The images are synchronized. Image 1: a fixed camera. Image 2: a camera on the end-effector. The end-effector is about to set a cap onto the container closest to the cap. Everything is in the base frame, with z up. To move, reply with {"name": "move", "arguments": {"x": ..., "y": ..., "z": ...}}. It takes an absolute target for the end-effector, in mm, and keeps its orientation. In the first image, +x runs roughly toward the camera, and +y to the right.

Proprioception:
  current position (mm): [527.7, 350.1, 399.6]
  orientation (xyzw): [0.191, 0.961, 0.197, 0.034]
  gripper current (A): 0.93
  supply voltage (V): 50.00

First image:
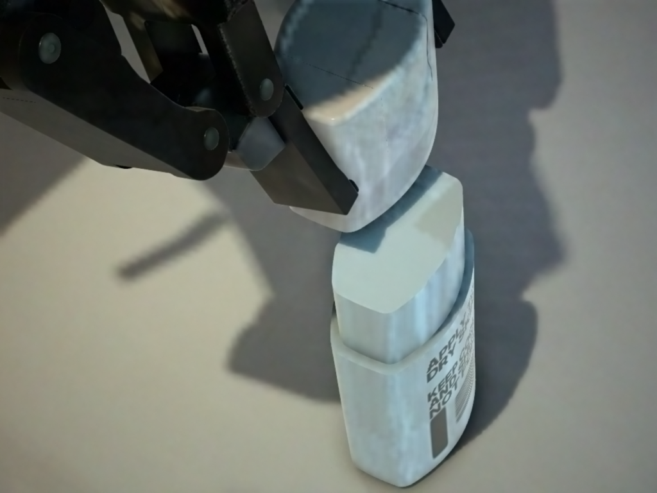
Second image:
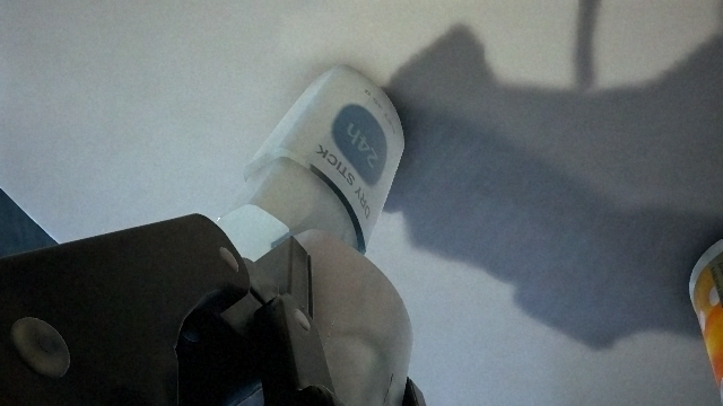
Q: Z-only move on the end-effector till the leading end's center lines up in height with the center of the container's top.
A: {"name": "move", "arguments": {"x": 527.7, "y": 350.1, "z": 393.0}}
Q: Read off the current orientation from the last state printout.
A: [0.191, 0.961, 0.197, 0.034]
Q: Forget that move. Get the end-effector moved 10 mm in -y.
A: {"name": "move", "arguments": {"x": 527.7, "y": 340.1, "z": 399.6}}
